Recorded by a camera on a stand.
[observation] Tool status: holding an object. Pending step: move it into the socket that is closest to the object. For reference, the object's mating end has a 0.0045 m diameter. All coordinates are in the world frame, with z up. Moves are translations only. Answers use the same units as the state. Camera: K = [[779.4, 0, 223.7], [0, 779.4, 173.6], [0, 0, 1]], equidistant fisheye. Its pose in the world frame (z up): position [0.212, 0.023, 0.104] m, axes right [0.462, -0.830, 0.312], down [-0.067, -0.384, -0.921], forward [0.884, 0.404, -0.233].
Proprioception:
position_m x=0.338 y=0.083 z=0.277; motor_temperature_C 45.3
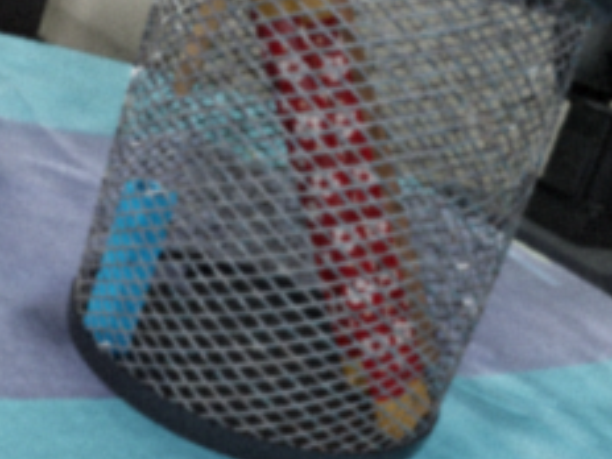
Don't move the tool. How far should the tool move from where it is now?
x=0.000 y=0.000 z=0.000
